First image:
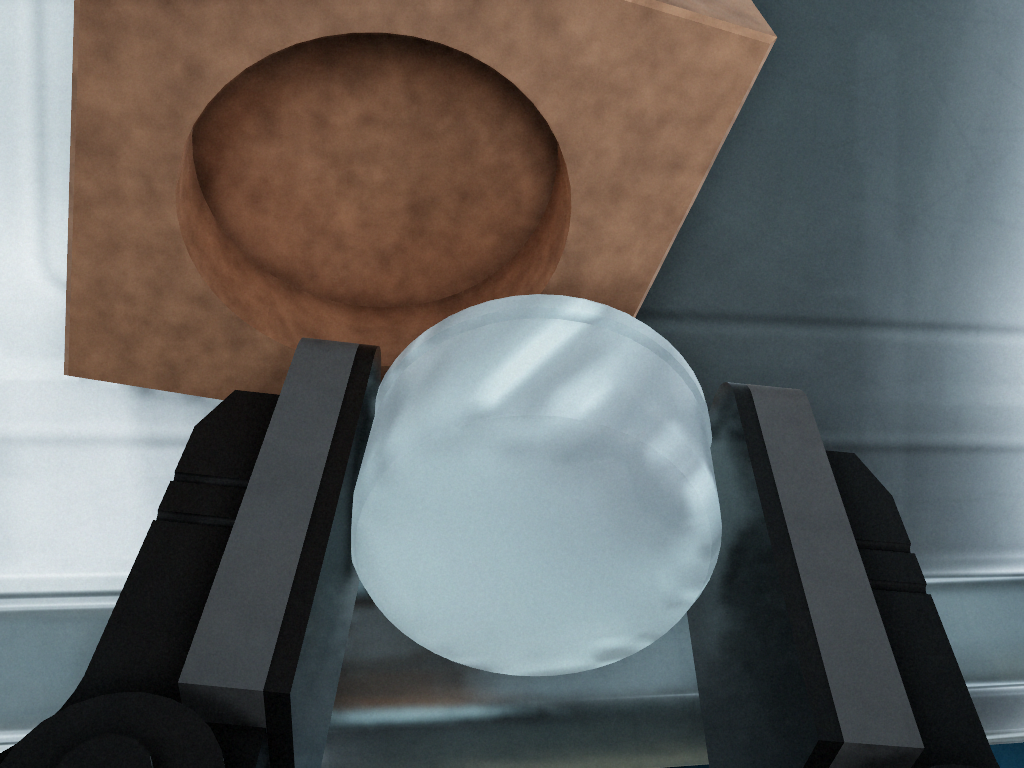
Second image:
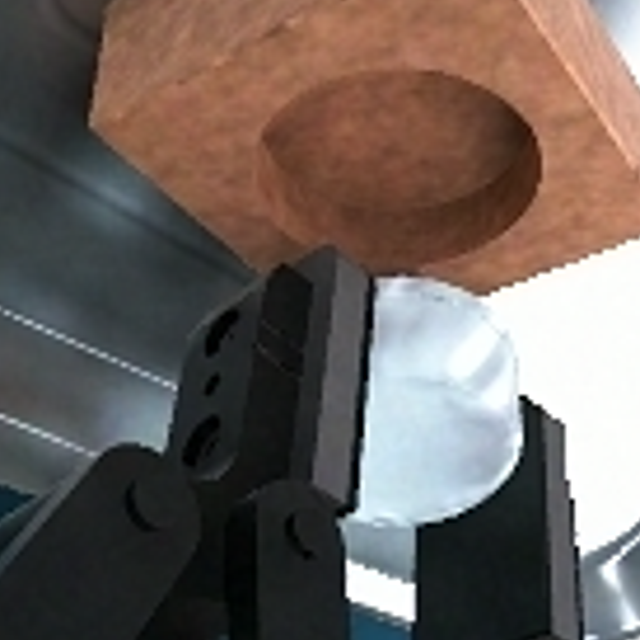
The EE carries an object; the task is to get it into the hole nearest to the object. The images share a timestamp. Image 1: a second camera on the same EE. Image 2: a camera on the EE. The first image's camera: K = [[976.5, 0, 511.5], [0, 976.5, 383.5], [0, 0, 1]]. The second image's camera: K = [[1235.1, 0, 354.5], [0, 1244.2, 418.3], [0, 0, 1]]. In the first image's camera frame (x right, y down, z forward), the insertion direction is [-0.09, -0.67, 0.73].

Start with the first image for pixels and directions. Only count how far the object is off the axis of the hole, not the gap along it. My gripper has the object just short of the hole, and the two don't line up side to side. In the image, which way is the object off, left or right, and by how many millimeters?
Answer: Right, 13 mm
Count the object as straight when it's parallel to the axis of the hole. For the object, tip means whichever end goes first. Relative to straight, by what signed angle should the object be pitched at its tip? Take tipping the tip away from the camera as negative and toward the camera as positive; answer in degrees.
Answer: +8.6°
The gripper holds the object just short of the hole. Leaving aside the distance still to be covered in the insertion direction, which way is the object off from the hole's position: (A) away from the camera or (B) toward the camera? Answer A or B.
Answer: A
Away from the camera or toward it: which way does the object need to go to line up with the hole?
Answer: toward
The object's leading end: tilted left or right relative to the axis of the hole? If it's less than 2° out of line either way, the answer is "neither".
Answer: right
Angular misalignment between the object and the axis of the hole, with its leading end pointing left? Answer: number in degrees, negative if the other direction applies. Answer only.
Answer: -6.0
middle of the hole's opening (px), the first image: (378, 221)
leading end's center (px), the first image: (538, 436)
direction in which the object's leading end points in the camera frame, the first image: [0.02, -0.56, 0.83]
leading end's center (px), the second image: (398, 363)
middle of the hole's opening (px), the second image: (396, 177)
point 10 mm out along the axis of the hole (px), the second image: (397, 239)
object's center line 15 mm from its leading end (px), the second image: (401, 448)
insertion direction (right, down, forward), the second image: [0.01, -0.86, 0.51]
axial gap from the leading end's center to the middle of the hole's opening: 14 mm
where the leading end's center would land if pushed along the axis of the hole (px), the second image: (397, 280)
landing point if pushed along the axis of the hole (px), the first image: (524, 343)
